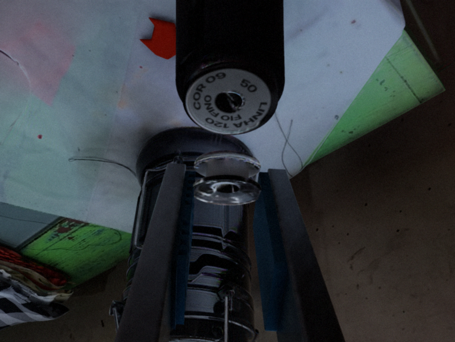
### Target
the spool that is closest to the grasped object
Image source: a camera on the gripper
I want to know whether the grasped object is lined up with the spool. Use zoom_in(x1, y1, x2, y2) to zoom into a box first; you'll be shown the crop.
zoom_in(90, 20, 330, 260)
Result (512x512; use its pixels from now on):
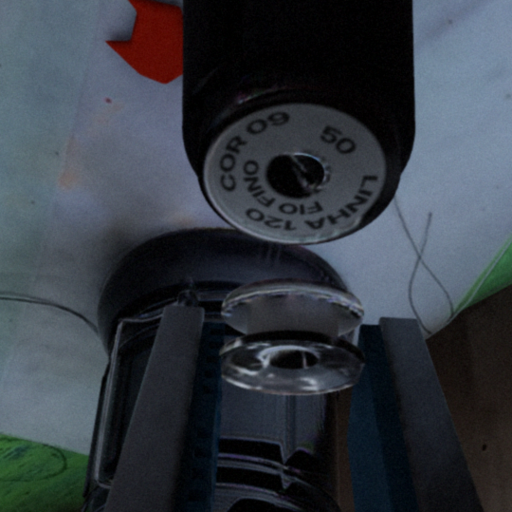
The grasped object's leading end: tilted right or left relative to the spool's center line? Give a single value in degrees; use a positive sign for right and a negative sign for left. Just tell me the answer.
1
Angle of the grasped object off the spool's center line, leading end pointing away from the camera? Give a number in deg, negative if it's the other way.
-16
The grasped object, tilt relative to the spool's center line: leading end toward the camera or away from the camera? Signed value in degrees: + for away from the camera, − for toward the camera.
-16
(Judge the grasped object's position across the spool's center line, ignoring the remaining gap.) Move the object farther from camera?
No
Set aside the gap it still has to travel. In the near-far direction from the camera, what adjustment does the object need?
Move it nearer the camera.
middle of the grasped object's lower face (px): (292, 309)
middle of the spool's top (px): (299, 174)
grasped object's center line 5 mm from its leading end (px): (291, 340)
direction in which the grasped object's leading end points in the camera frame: [0.02, -0.91, 0.41]
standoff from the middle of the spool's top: 20.8 mm
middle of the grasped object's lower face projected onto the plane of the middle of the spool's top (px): (293, 211)
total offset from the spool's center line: 7.8 mm
